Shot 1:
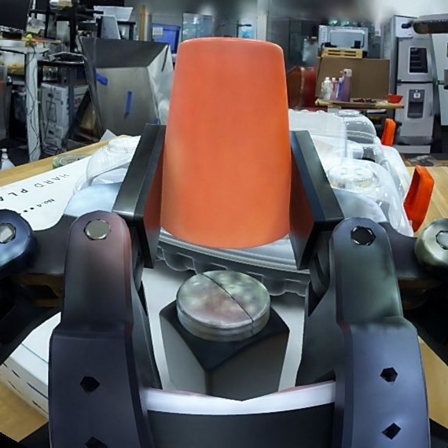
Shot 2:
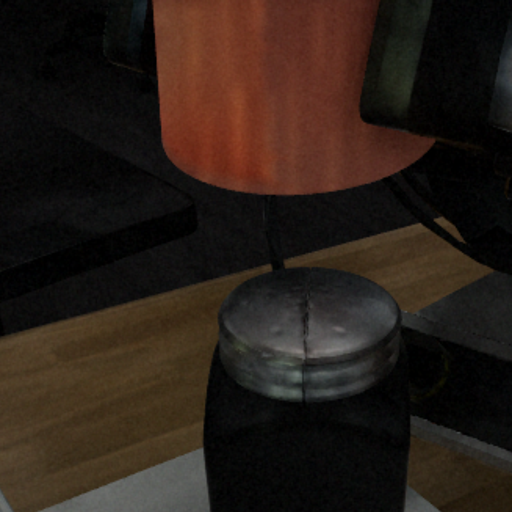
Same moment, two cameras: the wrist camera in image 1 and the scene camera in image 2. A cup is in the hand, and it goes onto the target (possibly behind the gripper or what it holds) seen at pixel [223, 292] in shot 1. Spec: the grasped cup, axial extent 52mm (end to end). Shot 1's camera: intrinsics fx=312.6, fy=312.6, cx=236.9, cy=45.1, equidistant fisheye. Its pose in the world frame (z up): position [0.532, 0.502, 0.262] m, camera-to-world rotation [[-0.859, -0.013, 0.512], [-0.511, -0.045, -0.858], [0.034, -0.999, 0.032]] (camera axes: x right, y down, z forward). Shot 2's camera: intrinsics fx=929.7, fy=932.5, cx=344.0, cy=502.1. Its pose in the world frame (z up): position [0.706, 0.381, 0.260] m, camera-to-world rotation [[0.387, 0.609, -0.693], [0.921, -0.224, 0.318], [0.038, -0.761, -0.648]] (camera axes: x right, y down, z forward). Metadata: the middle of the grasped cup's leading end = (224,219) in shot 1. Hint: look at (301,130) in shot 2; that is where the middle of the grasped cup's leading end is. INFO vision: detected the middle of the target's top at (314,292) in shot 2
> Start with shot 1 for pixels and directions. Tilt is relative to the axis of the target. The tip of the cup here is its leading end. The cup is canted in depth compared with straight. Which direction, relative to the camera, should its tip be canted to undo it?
Away from the camera
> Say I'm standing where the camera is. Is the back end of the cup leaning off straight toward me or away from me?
Away
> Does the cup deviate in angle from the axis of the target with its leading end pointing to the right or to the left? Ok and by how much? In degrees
0°
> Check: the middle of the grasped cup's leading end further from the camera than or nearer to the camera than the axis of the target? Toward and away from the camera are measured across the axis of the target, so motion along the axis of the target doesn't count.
Further
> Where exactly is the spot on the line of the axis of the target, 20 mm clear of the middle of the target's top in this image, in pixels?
(224,246)
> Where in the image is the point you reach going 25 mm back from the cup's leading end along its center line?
(227,139)
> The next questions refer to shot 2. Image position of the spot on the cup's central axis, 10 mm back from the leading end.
(297,58)
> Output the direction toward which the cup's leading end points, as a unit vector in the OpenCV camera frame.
[0.03, 0.70, 0.71]
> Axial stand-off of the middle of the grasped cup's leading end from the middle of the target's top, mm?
28 mm
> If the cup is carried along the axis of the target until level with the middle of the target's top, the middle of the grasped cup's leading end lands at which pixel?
(300,301)
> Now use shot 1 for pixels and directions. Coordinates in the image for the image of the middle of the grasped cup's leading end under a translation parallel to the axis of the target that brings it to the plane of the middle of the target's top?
(223,285)
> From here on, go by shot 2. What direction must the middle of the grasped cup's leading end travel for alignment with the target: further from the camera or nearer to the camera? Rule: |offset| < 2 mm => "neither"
Further
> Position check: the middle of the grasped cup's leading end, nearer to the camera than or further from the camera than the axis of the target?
Nearer
